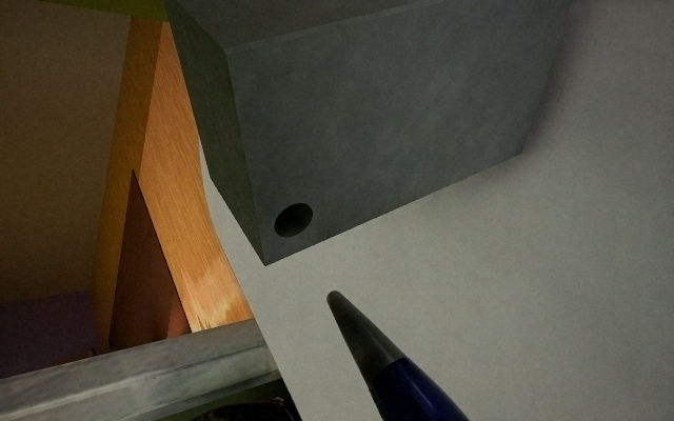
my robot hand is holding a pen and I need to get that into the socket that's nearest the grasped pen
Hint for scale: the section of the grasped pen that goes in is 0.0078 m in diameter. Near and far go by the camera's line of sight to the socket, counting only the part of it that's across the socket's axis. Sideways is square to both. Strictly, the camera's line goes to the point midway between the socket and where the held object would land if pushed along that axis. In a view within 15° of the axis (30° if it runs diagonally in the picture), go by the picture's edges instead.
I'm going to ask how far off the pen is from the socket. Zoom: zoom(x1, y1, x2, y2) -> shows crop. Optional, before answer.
zoom(190, 151, 460, 421)
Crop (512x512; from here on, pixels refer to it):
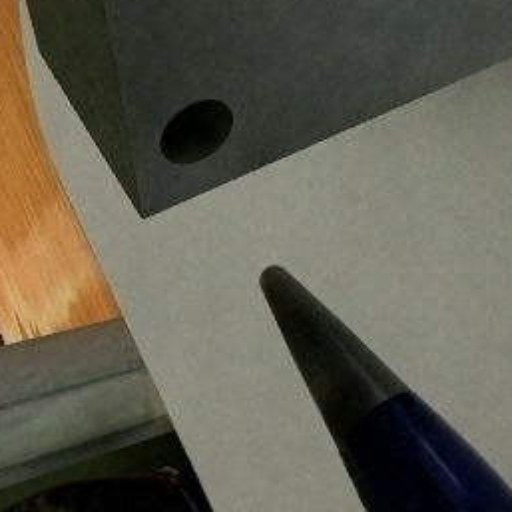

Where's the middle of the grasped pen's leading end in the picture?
[269, 273]

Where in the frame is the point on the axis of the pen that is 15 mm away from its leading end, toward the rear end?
[353, 389]

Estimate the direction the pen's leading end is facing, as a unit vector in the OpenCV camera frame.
[-0.52, -0.59, 0.62]

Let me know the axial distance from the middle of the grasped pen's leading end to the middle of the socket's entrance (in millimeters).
20.0

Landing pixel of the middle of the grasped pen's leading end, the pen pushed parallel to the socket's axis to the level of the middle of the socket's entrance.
[182, 150]

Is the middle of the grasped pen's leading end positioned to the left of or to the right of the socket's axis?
Left

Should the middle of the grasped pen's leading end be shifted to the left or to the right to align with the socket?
Right

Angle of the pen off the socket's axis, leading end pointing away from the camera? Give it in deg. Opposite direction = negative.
-1

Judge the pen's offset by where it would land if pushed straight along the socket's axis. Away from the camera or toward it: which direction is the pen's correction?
Toward the camera.

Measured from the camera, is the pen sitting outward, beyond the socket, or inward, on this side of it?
Outward

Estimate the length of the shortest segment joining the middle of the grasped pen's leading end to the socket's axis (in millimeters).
2.8
